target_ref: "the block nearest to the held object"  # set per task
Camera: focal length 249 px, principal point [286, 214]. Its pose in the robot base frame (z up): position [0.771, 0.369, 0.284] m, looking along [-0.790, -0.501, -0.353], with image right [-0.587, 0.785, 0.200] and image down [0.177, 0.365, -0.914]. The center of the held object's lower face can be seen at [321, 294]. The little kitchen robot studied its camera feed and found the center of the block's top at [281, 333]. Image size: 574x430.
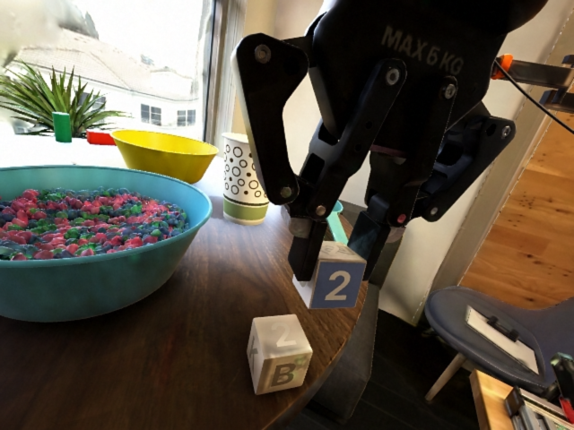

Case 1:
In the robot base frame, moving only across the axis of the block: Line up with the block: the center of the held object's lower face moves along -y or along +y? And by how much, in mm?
-y, 9.6 mm
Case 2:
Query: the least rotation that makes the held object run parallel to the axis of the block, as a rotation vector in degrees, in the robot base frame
[-6, 5, 0]
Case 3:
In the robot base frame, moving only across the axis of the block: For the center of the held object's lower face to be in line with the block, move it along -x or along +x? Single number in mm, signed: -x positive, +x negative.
-19.8
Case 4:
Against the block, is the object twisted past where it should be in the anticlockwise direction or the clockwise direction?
clockwise
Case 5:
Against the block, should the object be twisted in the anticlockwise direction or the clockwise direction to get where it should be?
anticlockwise
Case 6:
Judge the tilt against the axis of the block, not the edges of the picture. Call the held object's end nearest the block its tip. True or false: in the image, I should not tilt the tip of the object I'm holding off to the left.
False
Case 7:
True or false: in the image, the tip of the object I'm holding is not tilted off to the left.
True
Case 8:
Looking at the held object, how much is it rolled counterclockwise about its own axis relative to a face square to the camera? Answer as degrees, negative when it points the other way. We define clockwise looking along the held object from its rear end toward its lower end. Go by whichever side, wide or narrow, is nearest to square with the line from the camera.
31
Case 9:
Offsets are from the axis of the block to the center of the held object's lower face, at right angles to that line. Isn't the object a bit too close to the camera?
No
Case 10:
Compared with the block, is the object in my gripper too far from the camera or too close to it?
It's too far from the camera.
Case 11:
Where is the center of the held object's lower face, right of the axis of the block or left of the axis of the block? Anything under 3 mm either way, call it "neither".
right
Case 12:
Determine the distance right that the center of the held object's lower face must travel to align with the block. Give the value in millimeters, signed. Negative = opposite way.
-16.3
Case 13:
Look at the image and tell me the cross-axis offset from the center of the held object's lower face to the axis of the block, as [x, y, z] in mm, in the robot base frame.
[19.8, -9.6, 0.0]
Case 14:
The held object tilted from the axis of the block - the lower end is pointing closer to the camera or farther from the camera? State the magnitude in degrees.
closer, 7°
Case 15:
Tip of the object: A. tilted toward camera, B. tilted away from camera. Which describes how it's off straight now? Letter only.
A
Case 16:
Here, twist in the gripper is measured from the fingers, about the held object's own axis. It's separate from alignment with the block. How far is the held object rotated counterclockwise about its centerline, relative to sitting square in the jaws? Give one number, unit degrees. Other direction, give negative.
-1
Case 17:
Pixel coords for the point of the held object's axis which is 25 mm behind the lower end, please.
[330, 256]
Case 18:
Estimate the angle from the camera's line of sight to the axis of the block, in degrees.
44°
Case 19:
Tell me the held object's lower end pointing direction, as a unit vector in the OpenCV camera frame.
[-0.16, 0.96, 0.23]
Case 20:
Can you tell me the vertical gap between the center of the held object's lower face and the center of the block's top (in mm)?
24.8 mm
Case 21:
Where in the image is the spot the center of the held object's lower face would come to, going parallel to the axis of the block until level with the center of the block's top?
[312, 325]
